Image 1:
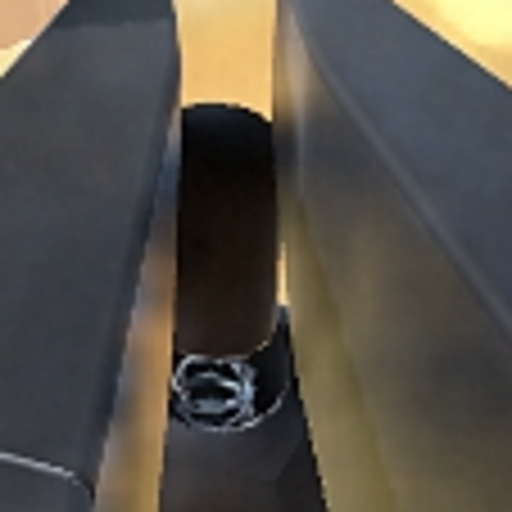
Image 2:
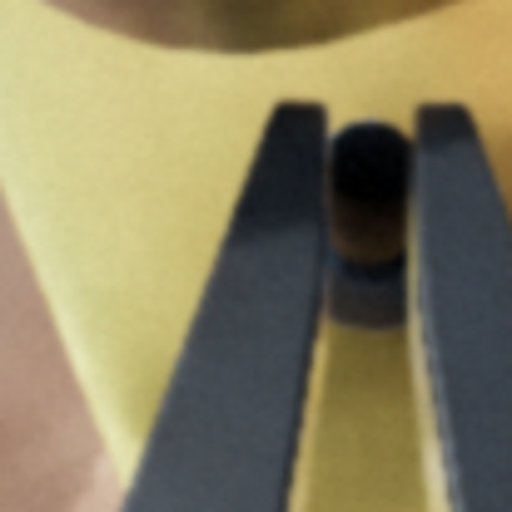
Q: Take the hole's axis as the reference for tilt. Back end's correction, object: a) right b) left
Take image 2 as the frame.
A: b
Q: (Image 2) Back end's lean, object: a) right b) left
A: a
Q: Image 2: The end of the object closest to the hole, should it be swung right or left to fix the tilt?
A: It should be swung right.
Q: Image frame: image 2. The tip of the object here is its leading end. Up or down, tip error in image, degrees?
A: Down 20°
